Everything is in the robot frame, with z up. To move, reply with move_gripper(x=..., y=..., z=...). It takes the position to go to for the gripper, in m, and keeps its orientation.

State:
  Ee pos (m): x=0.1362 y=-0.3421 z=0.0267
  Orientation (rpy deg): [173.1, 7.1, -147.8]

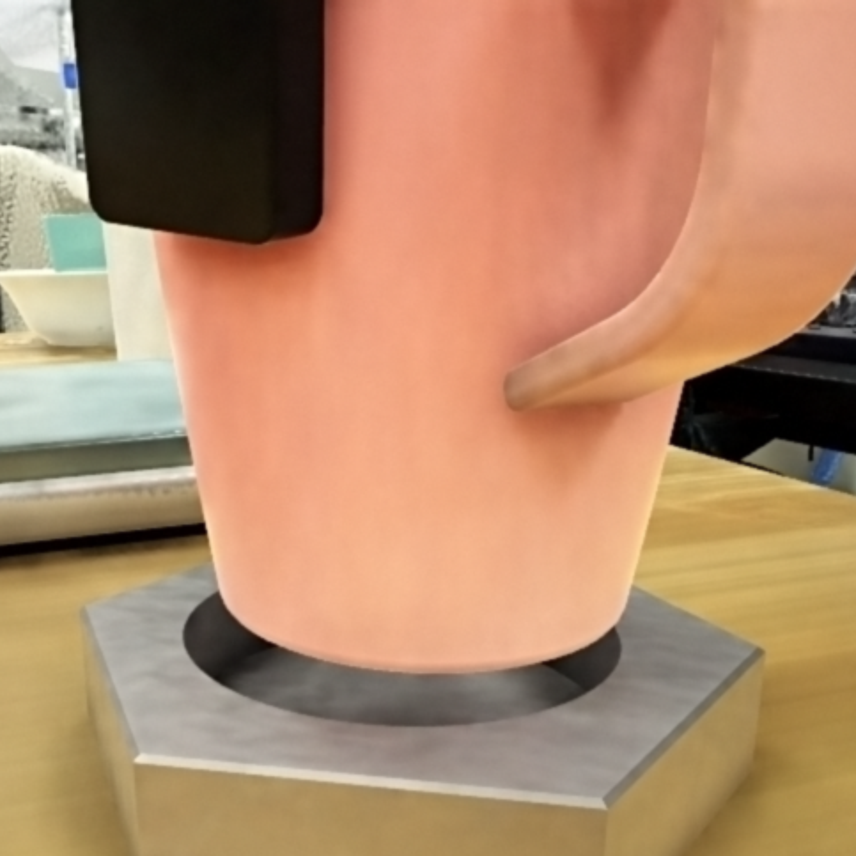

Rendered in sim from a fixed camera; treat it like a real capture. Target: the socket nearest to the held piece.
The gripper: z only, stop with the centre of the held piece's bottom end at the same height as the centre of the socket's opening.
move_gripper(x=0.1362, y=-0.3421, z=0.0202)
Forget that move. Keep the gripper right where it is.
move_gripper(x=0.1362, y=-0.3421, z=0.0267)
